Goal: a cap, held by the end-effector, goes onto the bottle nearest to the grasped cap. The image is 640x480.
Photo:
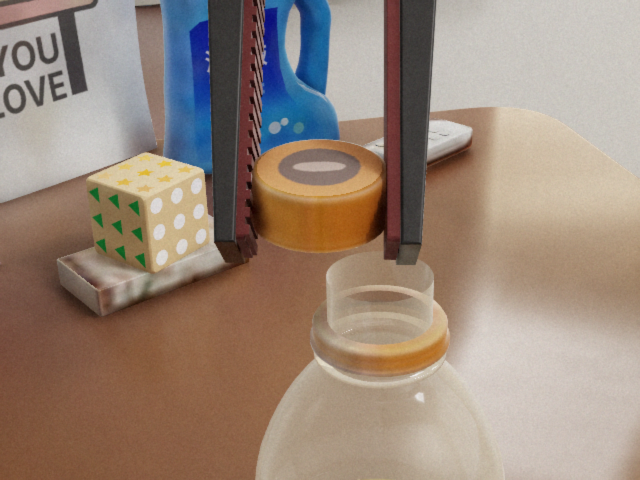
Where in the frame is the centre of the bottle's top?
(379,316)
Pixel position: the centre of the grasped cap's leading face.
(319,217)
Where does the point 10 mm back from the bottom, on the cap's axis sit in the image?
(319,180)
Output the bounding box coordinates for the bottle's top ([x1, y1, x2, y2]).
[313, 283, 447, 352]
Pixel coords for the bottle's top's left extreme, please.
(312,317)
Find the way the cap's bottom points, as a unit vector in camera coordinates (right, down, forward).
[0.01, 0.86, 0.51]
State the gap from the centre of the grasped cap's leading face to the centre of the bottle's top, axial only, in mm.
25.8
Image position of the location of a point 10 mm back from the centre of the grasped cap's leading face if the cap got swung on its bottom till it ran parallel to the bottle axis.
(318,179)
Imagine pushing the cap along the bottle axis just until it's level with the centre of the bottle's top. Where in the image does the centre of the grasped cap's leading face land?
(322,311)
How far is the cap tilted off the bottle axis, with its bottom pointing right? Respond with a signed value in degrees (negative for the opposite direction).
-1
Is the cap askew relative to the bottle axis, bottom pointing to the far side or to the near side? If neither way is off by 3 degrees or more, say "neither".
far side
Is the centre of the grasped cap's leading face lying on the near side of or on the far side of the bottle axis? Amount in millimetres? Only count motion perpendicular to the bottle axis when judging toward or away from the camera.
2.5 mm to the far side
